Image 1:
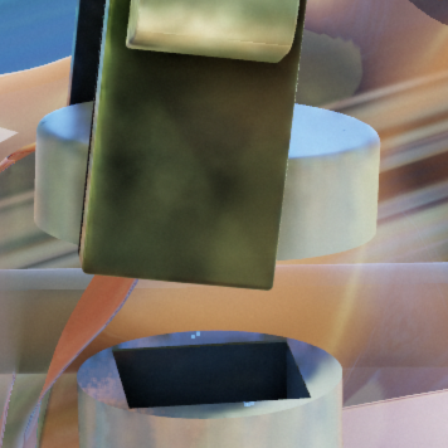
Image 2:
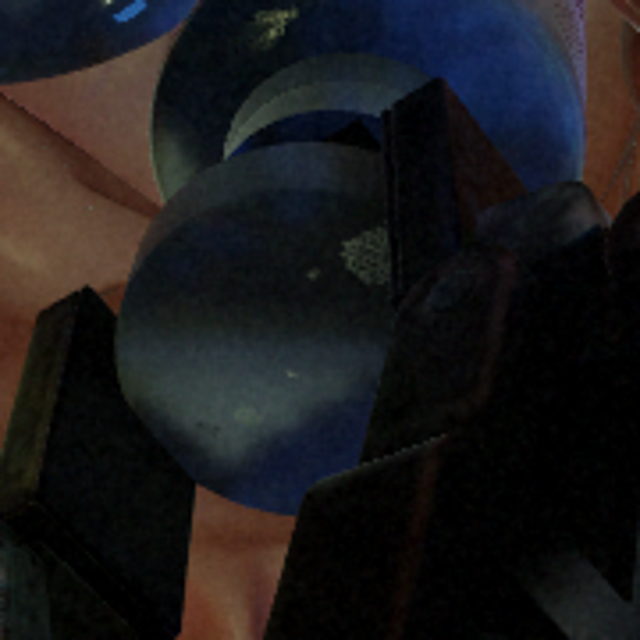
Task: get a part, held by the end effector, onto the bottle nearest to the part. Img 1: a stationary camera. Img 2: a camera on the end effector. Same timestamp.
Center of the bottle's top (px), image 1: (209, 373)
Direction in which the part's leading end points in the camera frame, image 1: [-0.04, 0.97, 0.25]
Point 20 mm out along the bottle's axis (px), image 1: (206, 209)
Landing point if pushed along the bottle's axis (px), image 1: (208, 373)
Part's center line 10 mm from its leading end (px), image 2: (309, 358)
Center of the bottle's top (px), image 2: (339, 233)
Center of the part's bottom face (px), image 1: (205, 222)
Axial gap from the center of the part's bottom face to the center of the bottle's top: 1.84 cm
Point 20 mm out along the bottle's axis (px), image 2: (313, 318)

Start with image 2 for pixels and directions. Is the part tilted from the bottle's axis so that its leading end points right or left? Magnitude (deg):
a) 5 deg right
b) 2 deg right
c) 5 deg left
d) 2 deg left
c

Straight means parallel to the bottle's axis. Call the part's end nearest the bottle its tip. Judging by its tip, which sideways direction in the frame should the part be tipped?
Right
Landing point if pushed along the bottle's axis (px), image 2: (337, 232)
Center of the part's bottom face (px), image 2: (314, 310)

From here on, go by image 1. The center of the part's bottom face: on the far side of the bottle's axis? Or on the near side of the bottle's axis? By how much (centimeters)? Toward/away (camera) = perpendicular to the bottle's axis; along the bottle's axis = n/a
Near side, 0.01 cm
